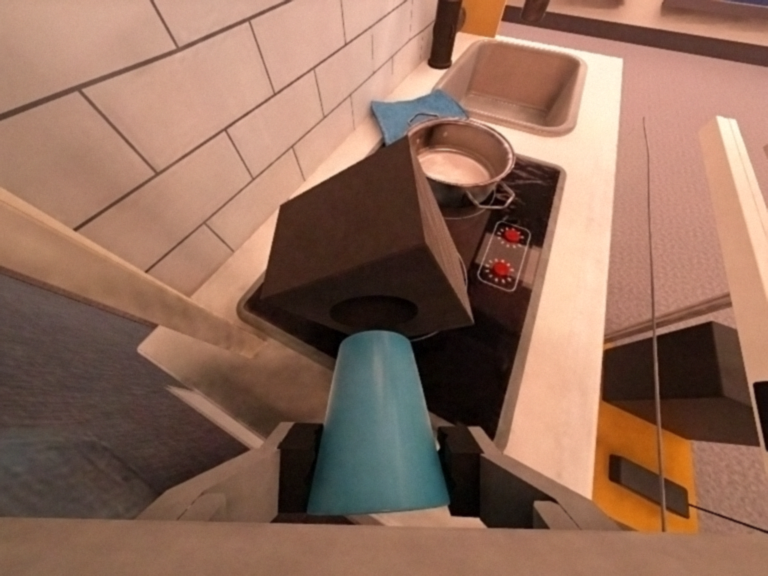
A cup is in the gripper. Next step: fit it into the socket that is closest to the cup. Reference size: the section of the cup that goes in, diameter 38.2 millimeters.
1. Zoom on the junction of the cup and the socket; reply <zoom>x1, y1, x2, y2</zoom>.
<zoom>150, 240, 480, 570</zoom>
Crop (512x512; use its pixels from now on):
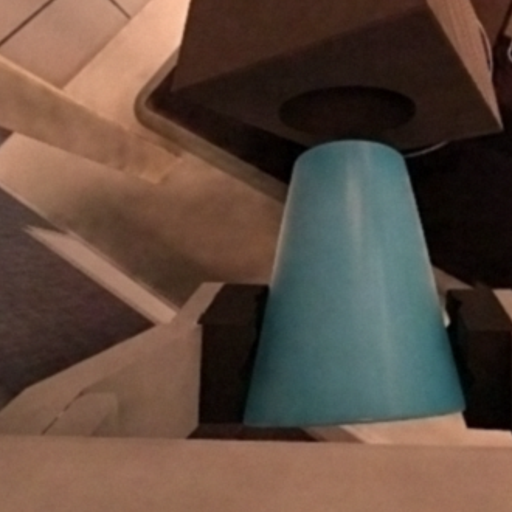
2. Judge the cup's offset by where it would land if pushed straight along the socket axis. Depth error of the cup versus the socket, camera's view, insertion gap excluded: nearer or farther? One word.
farther
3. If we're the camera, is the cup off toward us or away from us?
away from us
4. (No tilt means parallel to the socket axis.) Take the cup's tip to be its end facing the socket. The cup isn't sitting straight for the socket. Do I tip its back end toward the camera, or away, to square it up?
Away
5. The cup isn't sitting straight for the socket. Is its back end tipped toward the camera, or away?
Toward
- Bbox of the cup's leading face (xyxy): [293, 139, 405, 190]
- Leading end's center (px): (349, 167)
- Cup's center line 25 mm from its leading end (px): (352, 263)
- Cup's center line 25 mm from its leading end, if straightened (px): (353, 265)
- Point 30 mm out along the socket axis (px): (351, 225)
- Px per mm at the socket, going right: 3.4
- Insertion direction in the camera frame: [-0.05, -0.89, 0.46]
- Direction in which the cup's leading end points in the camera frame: [-0.05, -0.76, 0.65]
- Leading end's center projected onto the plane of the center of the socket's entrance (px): (348, 121)
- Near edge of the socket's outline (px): (347, 85)
